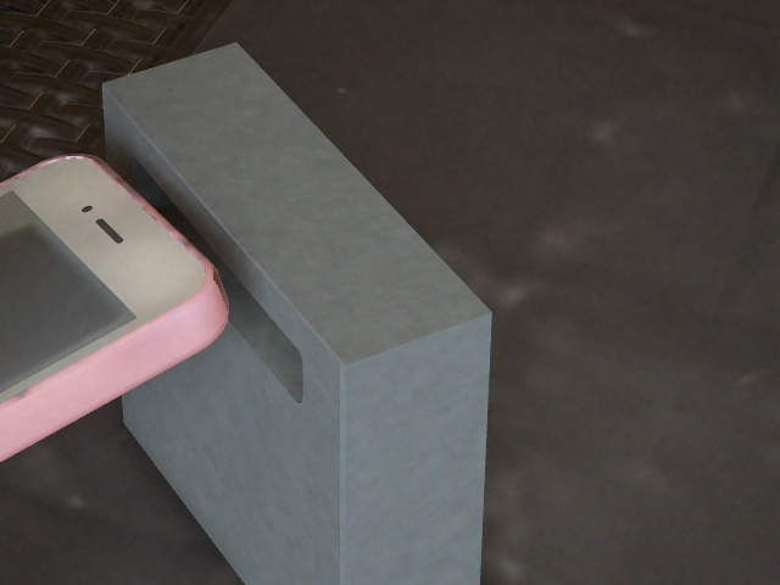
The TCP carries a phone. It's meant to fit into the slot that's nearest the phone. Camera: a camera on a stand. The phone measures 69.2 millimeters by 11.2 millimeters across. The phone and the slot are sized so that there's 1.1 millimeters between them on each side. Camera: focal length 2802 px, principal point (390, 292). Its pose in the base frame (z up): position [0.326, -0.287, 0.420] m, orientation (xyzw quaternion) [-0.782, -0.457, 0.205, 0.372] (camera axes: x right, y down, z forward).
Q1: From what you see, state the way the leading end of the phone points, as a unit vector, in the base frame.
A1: [-0.03, 0.98, 0.21]
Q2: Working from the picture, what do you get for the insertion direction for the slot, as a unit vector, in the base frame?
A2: [0.00, 1.00, 0.00]
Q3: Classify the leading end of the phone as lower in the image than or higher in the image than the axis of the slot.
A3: higher
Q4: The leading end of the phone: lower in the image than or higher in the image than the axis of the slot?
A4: higher
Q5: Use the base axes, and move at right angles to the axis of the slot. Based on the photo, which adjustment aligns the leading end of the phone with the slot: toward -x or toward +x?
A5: +x
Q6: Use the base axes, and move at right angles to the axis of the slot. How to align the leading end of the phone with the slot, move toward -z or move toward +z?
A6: -z
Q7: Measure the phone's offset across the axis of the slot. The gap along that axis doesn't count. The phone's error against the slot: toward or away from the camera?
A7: Toward
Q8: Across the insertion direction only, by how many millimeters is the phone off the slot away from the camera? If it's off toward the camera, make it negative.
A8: -8.7 mm
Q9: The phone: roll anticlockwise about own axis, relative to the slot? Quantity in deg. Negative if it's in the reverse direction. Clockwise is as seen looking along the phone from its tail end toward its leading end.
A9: 10
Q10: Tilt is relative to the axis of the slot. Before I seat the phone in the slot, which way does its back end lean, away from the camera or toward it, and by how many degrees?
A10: Away from the camera, by 7 degrees.
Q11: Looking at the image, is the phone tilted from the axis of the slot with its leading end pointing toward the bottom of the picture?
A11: no
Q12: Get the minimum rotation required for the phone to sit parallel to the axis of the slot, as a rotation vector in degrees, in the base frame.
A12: [-12, 0, -1]
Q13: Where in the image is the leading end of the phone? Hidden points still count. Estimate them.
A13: (163, 227)
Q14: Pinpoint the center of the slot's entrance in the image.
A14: (214, 277)
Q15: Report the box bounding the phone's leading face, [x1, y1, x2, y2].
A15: [93, 147, 239, 313]
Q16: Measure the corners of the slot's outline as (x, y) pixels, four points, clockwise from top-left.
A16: (131, 153), (302, 355), (303, 410), (134, 206)
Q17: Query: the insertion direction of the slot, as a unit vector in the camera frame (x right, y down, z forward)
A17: [0.87, -0.31, 0.39]
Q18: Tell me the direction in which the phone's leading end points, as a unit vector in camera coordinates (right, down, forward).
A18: [0.84, -0.47, 0.27]
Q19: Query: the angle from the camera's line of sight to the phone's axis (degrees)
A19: 78 degrees
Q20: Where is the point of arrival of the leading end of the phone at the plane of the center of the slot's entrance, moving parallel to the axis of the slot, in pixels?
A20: (208, 212)
